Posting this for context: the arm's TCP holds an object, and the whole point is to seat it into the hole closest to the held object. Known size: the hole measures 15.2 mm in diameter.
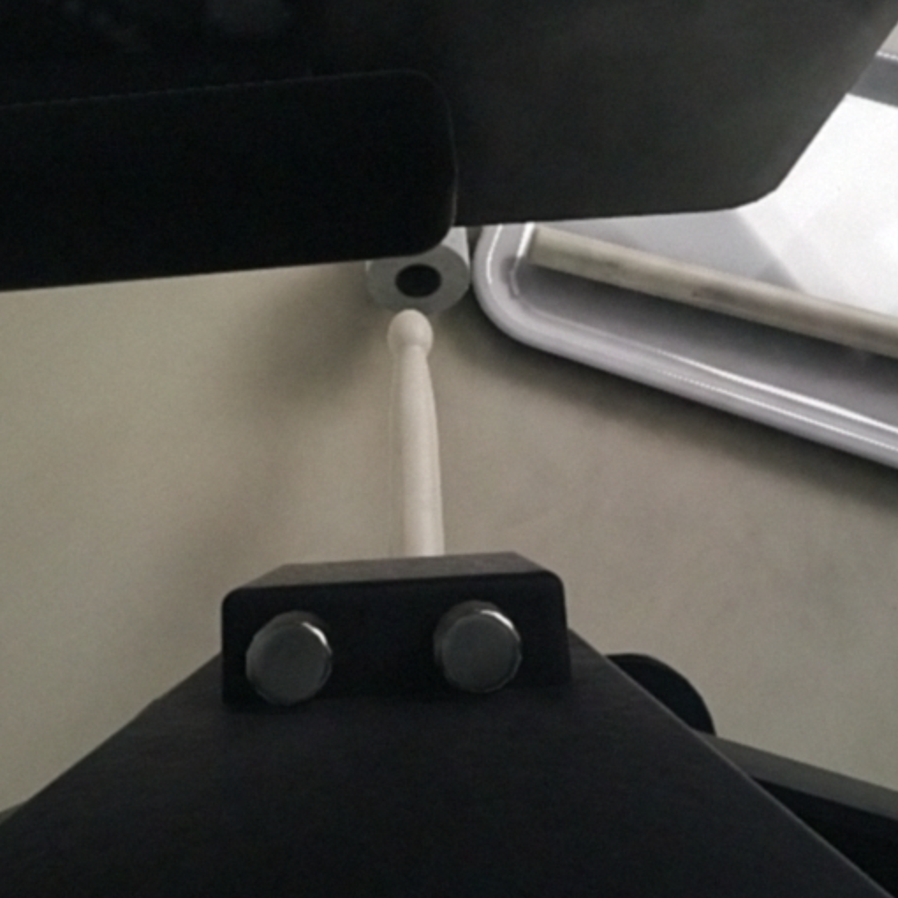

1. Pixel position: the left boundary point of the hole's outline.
[396, 282]
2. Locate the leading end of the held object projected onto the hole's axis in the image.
[420, 313]
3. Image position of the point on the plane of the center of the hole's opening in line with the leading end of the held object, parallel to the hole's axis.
[408, 282]
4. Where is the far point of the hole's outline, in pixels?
[418, 296]
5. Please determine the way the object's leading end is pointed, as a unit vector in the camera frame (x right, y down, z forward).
[-0.03, -0.86, 0.50]
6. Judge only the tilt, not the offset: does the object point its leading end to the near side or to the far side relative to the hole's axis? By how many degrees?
0.3 degrees to the near side
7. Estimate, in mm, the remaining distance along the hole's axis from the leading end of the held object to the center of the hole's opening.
14.5 mm
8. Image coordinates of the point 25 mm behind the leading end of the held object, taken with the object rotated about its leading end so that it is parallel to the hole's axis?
[411, 375]
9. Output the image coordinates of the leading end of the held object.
[409, 314]
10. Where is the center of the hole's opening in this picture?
[418, 281]
